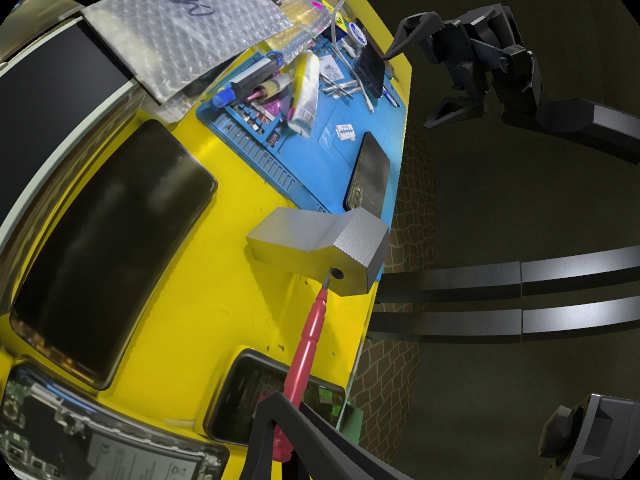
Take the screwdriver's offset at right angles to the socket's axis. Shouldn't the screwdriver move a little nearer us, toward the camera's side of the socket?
No
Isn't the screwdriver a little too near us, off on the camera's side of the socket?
Yes
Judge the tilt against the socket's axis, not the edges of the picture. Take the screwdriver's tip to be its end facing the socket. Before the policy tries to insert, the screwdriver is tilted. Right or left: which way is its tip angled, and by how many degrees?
Left, 15 degrees
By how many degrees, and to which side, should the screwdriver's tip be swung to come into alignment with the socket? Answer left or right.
15 degrees, right
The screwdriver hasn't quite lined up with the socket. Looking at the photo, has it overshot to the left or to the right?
It has overshot to the left.
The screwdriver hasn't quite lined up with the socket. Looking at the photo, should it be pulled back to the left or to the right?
It should be pulled back to the right.
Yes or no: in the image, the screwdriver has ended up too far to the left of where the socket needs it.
Yes
